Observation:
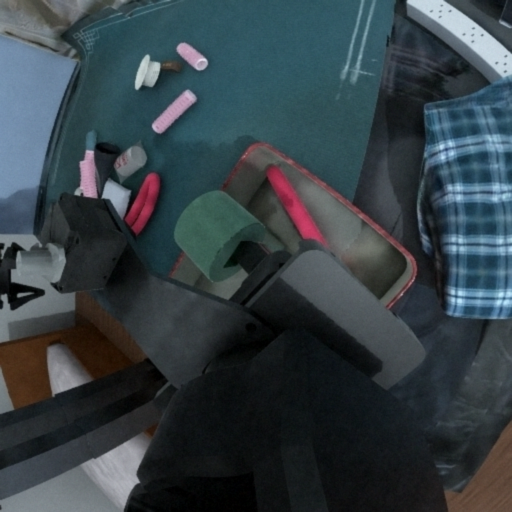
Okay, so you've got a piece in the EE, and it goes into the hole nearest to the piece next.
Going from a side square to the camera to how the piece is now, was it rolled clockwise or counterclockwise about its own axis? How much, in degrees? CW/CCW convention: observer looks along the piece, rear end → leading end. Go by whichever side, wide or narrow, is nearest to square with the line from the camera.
counterclockwise, 19 deg
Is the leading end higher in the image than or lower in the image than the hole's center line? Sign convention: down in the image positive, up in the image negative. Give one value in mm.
-8
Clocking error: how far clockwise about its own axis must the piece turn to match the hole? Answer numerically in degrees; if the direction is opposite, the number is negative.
-4
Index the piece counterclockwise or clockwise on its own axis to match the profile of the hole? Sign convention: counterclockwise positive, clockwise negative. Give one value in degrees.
4
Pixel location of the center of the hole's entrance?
[238, 254]
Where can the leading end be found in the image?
[246, 247]
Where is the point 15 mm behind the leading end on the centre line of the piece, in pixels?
[259, 261]
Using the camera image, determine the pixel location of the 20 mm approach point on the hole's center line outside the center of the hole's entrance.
[257, 271]
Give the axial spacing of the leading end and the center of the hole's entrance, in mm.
1 mm
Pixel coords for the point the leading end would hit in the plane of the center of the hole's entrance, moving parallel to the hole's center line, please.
[245, 246]
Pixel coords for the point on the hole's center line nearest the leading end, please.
[239, 255]
